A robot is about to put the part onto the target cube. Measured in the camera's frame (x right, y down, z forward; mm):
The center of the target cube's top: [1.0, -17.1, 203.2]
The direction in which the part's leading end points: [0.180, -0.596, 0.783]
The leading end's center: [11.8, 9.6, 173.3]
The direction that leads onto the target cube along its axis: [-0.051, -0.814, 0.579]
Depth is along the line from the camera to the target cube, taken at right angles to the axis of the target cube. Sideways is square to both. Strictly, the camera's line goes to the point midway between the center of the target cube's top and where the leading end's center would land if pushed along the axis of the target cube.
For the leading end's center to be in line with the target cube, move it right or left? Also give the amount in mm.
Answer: left, 9 mm
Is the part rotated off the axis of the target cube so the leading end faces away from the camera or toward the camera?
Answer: away
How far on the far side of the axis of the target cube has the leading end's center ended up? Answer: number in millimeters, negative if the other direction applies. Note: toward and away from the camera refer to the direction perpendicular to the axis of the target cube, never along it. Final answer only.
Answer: -8
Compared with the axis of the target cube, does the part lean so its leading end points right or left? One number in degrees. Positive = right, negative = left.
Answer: 12
